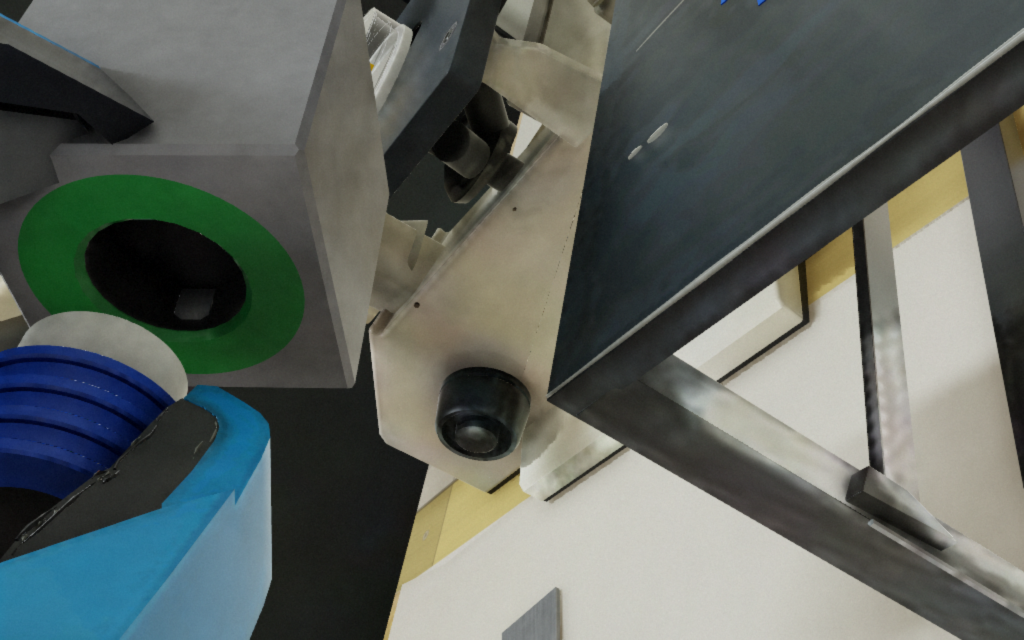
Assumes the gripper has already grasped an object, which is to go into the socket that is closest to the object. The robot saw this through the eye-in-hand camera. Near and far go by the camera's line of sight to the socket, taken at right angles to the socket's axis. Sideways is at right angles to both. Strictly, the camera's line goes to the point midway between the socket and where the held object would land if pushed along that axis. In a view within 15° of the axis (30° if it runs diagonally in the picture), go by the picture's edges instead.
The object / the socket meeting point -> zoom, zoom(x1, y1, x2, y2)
zoom(0, 140, 500, 640)
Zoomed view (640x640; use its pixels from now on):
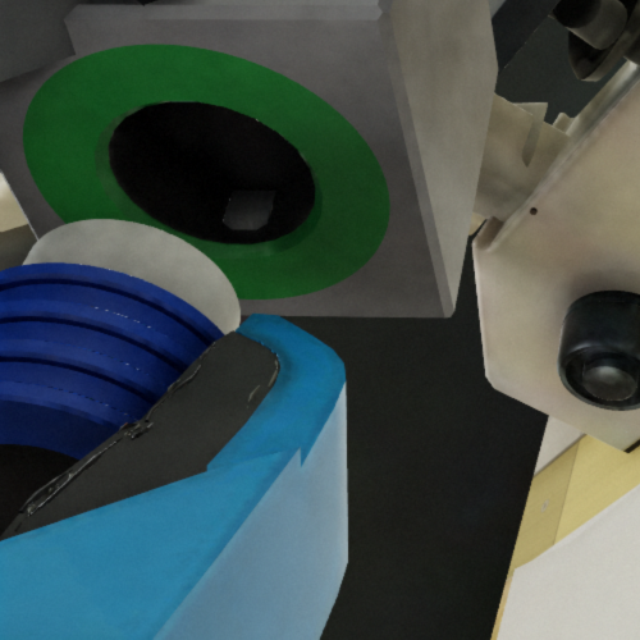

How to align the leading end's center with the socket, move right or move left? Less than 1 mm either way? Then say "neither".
Right

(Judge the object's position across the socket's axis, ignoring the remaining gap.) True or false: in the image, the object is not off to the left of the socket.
False

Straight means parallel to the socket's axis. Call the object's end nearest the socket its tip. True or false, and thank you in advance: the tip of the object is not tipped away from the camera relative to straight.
False

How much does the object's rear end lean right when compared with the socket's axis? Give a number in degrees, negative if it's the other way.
-3

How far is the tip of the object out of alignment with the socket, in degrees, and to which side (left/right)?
3 degrees, right

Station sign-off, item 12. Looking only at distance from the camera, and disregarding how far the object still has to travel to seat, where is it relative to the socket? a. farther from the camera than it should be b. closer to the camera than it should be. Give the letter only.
a
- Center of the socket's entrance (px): (209, 183)
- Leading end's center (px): (135, 293)
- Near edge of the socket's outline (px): (235, 113)
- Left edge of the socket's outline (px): (99, 146)
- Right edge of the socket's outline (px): (313, 218)
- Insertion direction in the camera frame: [0.03, -0.73, 0.68]
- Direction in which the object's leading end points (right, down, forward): [0.03, -0.67, 0.74]

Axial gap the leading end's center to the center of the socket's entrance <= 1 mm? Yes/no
No
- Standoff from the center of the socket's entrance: 21.3 mm
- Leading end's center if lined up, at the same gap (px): (173, 283)
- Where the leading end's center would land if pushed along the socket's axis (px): (173, 193)
